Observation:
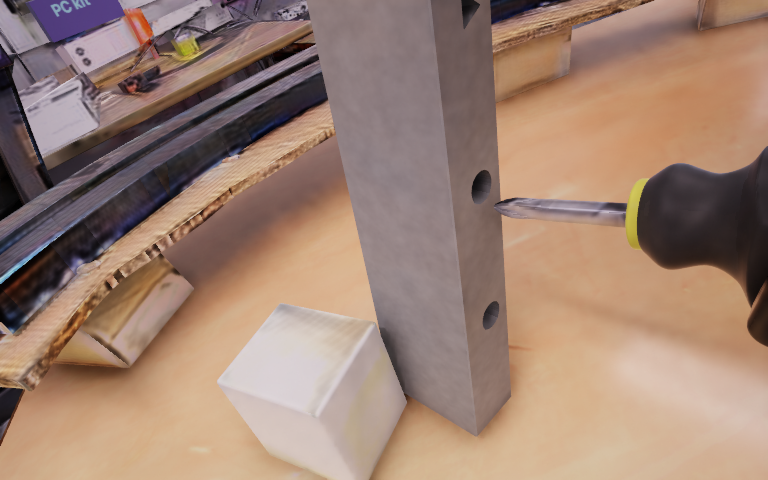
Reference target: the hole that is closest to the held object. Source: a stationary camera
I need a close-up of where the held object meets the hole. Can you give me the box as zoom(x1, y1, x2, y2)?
zoom(440, 130, 610, 300)
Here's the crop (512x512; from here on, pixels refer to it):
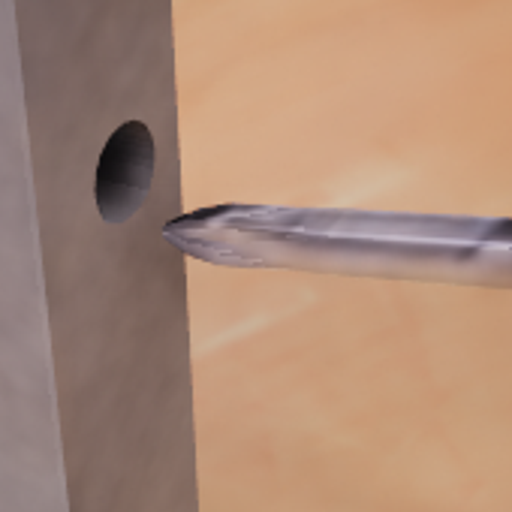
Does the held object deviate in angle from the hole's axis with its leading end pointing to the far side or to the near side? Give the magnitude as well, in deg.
Far side, 0.5°
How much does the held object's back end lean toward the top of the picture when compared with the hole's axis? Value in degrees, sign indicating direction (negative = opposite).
+8.3
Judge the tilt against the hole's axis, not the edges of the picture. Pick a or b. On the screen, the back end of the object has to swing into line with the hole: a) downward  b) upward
a
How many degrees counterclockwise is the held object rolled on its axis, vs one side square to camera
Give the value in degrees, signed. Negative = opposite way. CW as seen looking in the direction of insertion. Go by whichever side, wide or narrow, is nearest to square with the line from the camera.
+28.0
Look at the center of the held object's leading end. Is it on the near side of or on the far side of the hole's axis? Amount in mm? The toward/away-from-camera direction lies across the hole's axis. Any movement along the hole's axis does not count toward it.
Far side, 1 mm
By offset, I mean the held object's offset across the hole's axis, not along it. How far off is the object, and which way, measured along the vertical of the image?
4 mm toward the bottom
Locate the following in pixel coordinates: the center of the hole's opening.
(125, 173)
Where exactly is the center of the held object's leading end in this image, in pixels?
(165, 230)
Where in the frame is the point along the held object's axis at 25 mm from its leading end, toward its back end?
(432, 249)
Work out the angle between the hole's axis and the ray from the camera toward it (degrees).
57.8°
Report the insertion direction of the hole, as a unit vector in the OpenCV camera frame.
[-0.71, -0.25, 0.66]
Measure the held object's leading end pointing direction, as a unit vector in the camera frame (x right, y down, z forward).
[-0.73, -0.11, 0.67]
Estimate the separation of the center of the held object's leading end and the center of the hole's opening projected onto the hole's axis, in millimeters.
5 mm
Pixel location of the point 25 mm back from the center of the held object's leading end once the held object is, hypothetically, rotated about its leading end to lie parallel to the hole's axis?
(424, 293)
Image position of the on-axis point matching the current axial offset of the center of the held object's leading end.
(169, 183)
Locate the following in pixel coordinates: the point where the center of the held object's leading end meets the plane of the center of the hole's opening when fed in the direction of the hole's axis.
(121, 219)
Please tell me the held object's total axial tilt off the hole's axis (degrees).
8.3°
